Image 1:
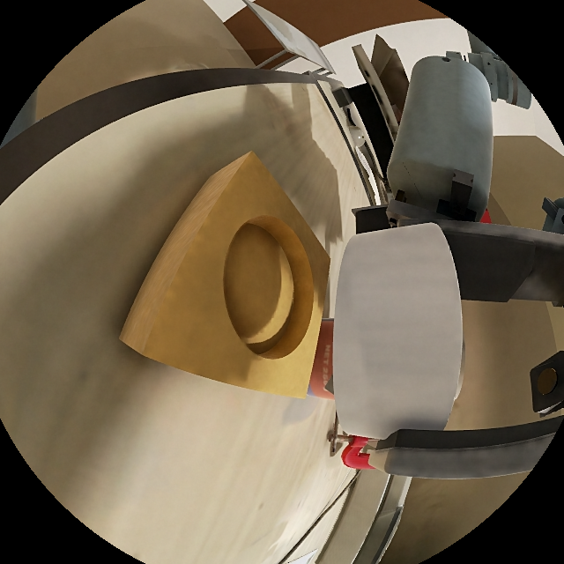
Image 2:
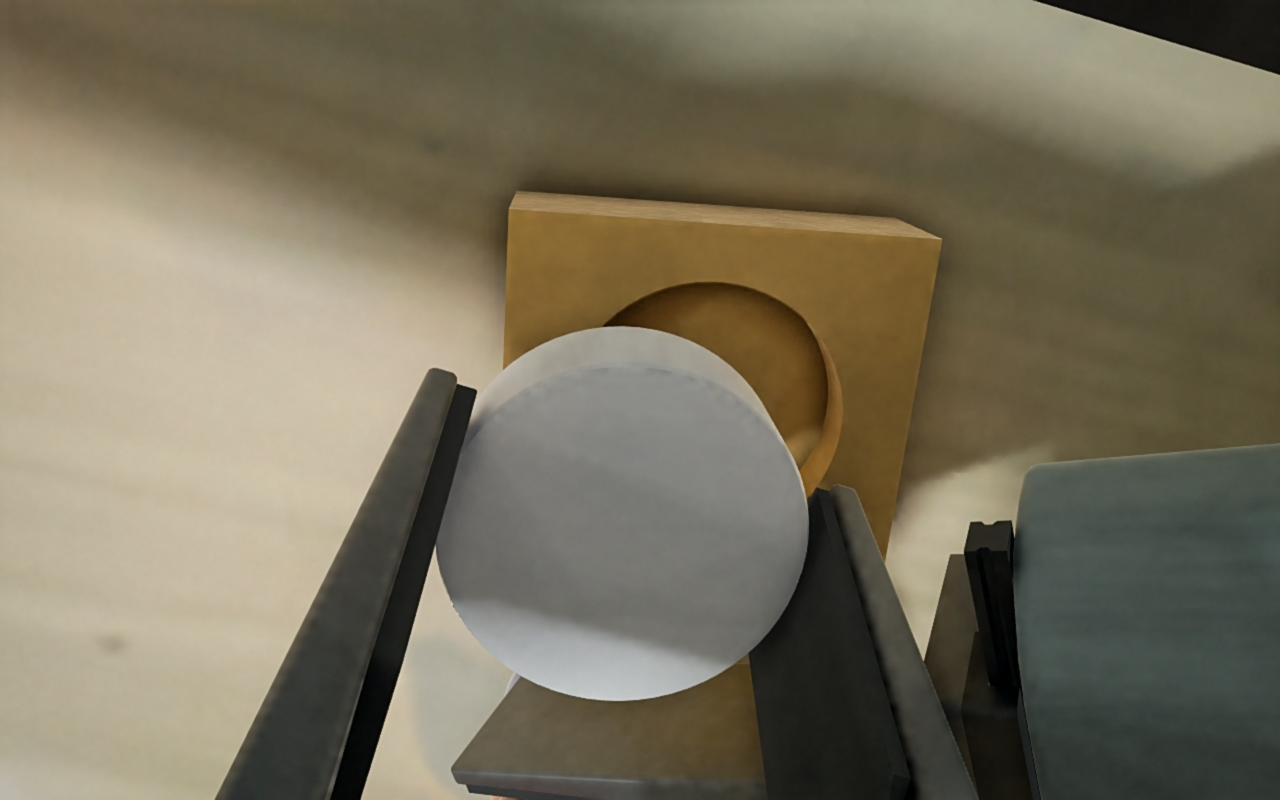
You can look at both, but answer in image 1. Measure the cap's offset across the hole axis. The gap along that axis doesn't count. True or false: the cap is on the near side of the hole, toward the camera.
True
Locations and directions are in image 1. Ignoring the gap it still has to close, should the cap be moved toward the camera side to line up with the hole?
No
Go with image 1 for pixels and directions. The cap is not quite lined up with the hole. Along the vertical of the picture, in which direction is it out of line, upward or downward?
Downward
